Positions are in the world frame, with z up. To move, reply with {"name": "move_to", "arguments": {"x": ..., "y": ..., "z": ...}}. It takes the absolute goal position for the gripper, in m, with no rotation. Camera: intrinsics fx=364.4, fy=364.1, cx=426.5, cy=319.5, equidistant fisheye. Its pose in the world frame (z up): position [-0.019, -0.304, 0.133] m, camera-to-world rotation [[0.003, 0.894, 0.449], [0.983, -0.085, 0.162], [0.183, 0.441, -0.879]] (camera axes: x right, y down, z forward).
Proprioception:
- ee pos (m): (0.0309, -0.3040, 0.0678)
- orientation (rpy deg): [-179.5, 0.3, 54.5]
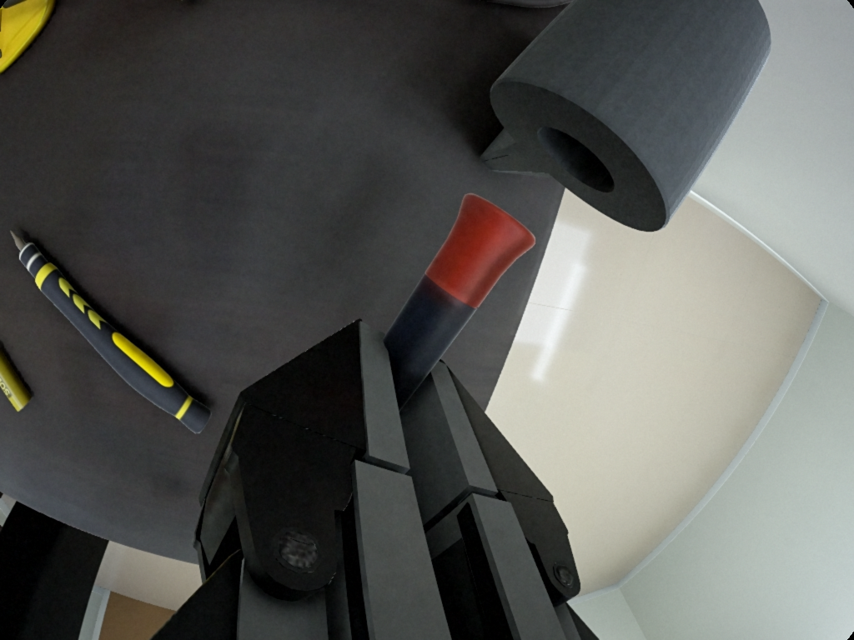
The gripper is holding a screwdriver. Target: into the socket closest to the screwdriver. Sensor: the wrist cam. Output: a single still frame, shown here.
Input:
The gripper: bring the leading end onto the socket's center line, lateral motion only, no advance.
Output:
{"name": "move_to", "arguments": {"x": 0.0331, "y": -0.3012, "z": 0.0699}}
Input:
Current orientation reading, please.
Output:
[-179.5, 0.3, 54.5]
